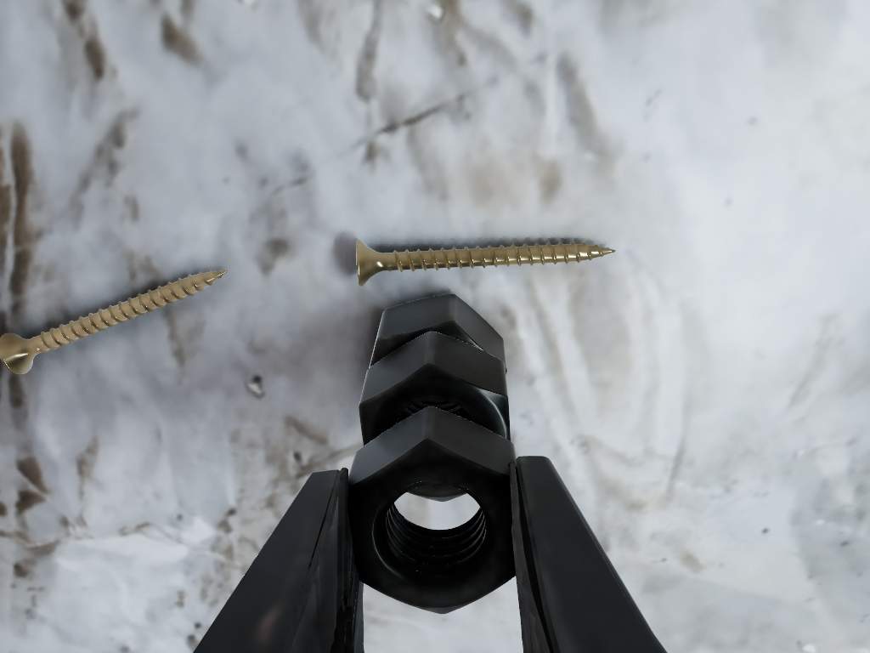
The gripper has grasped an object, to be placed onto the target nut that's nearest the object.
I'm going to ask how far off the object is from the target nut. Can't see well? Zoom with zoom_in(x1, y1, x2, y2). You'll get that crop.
zoom_in(270, 280, 630, 640)
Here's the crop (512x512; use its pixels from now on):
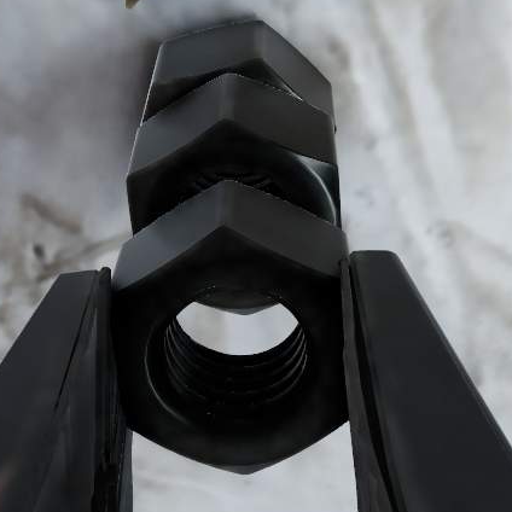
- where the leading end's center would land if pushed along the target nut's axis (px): (239, 251)
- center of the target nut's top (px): (235, 228)
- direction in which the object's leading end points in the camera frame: [0.03, -0.29, 0.96]
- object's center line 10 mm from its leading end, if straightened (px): (234, 366)
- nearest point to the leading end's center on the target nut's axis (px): (233, 268)
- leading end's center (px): (238, 291)

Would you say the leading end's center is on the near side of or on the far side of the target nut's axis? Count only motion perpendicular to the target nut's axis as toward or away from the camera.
far side

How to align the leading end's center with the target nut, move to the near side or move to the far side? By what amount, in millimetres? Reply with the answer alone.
2.8 mm to the near side

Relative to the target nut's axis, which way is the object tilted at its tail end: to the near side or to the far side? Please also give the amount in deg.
10 degrees to the near side

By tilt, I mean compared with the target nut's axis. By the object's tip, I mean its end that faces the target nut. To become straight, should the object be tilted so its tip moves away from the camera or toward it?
It should be tilted so its tip moves toward the camera.
